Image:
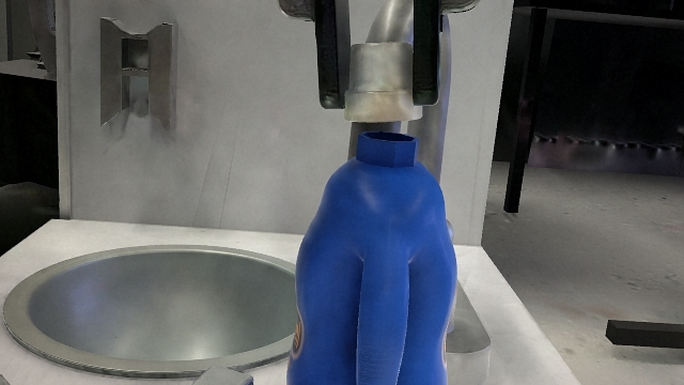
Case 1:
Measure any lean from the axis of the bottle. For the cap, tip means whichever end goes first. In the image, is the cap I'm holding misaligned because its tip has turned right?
Yes
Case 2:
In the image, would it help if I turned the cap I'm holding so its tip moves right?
No
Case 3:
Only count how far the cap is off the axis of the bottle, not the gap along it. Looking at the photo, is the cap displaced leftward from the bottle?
Yes
